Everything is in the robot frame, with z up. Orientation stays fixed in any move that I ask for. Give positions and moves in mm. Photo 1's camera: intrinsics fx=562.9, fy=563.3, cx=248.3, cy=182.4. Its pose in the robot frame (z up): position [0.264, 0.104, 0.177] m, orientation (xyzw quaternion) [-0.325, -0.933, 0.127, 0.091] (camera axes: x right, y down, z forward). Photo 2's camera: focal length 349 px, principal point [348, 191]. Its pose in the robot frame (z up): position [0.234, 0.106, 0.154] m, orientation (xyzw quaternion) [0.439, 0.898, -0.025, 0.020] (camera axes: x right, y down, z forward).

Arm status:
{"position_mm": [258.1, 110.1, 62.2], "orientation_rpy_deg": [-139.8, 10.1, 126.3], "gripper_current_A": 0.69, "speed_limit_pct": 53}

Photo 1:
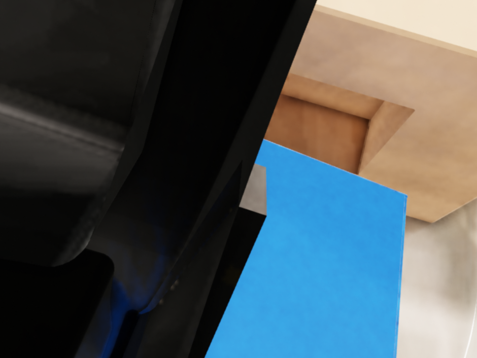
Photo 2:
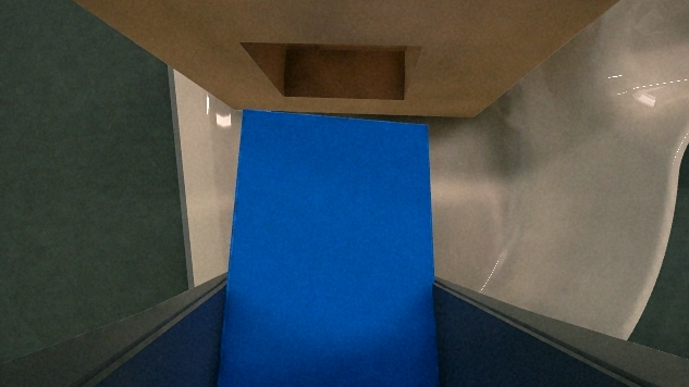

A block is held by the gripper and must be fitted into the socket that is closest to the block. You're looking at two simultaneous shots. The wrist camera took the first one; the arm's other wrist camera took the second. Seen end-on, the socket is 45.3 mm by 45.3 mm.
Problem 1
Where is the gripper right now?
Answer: [258.1, 110.1, 62.2]

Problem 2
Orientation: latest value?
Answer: [-139.8, 10.1, 126.3]
